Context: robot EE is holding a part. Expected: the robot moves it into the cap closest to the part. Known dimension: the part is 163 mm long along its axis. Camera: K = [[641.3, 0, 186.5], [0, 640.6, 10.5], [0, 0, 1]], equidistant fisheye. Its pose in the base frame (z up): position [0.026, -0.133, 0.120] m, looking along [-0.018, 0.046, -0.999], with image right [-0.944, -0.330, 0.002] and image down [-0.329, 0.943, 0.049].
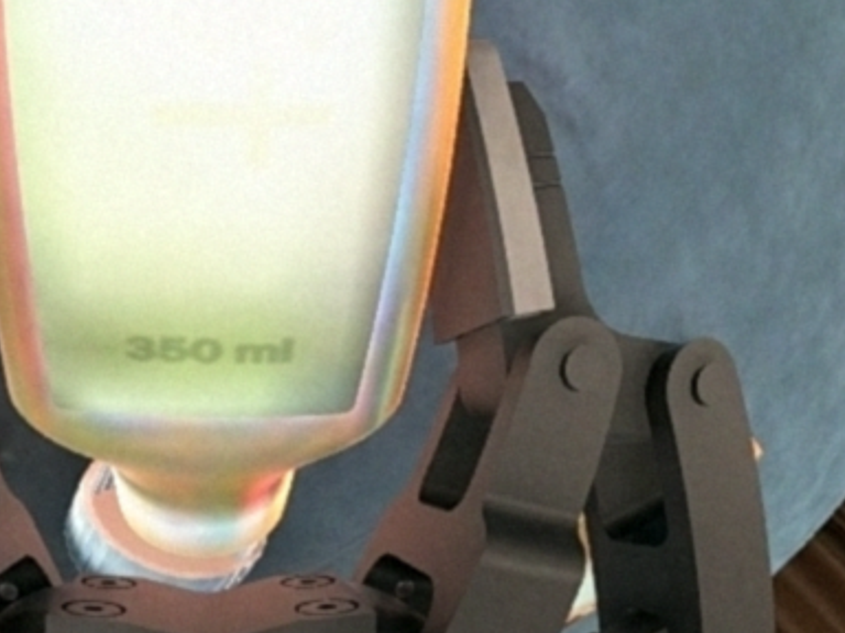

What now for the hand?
Swing the part's tail end 14.8° right and 14.7° farther from the camera, pivoting on its leading end. Shift the part 3 mm left. Then push it straight in.
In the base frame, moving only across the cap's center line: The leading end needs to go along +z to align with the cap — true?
No
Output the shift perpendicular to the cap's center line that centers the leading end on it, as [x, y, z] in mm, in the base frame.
[2.7, 0.0, -1.6]
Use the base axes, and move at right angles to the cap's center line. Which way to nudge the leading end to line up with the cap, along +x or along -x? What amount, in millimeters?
+x, 3 mm
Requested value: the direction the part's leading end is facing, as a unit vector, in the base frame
[-0.32, 0.93, -0.15]
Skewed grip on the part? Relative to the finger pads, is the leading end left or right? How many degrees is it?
Left, 0.3°
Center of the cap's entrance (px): [177, 505]
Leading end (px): [202, 491]
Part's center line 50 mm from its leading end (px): [207, 309]
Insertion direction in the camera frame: [-0.33, 0.94, 0.05]
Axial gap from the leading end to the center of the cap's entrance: 7 mm
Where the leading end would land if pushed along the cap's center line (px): [189, 513]
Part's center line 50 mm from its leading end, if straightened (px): [302, 297]
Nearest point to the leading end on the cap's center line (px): [189, 483]
